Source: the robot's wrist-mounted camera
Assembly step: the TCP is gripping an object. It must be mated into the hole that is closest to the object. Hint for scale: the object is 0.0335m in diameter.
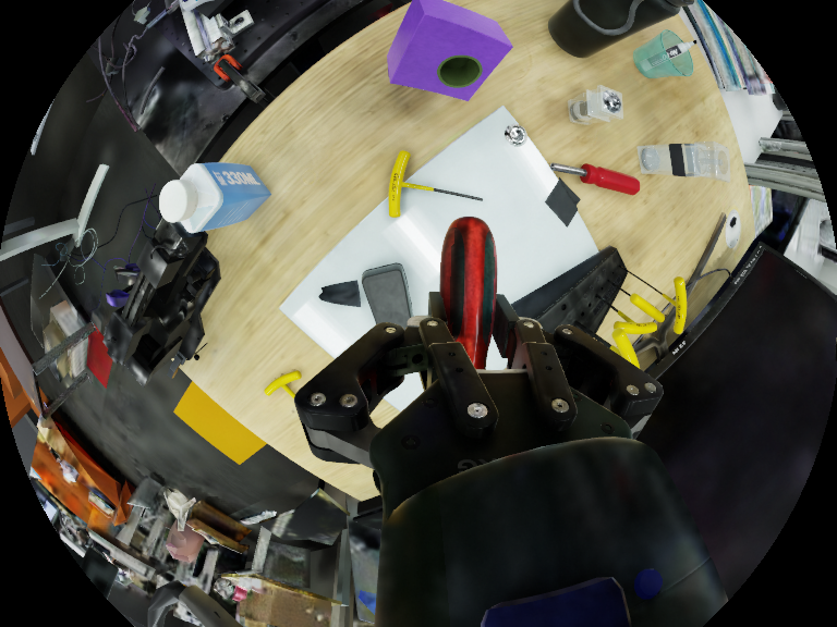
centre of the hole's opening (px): [459, 71]
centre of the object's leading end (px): [469, 219]
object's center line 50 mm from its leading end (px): [467, 300]
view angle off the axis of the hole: 38 degrees
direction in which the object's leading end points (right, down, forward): [0.05, -0.99, 0.09]
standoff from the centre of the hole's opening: 158 mm
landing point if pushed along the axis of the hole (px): [433, 65]
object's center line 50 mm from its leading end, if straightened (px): [482, 299]
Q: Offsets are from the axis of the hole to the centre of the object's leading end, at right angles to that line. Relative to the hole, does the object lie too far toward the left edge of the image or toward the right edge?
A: It lies too far toward the left edge.
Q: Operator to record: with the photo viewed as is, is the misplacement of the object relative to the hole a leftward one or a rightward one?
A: Leftward
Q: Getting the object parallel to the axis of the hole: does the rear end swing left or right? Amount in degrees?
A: right, 9 degrees
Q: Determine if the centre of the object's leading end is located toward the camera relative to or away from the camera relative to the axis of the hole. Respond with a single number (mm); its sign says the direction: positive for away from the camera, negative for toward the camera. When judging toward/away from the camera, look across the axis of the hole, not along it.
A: -15
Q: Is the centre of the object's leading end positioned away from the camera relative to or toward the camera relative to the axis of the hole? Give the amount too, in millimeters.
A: toward, 15 mm
